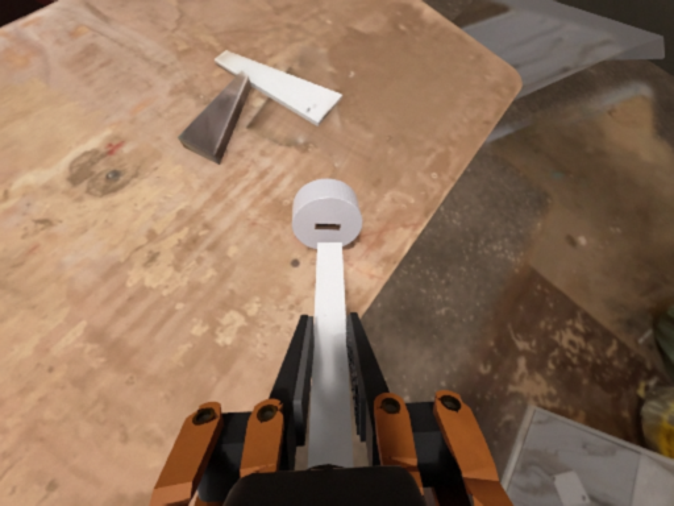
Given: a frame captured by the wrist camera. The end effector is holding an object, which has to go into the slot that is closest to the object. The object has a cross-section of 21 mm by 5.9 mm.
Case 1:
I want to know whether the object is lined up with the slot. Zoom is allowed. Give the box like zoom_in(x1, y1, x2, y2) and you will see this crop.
zoom_in(240, 160, 390, 310)
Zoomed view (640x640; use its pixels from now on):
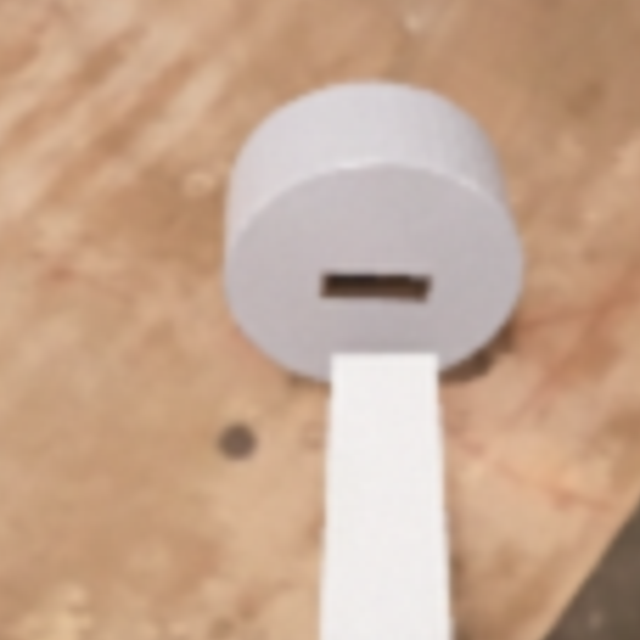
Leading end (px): (384, 364)
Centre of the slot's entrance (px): (376, 287)
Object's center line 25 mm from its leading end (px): (385, 461)
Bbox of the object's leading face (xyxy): [332, 353, 436, 374]
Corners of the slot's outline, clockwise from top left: (327, 273), (426, 277), (422, 300), (325, 296)
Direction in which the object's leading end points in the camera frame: [-0.02, -0.75, 0.66]
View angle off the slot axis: 43 deg
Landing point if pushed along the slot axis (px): (376, 284)
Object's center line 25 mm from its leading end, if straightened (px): (394, 461)

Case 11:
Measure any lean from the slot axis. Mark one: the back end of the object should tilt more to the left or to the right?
right

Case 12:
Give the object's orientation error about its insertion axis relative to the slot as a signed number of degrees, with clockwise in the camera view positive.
-8°

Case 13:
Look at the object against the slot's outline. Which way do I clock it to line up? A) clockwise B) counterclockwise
A
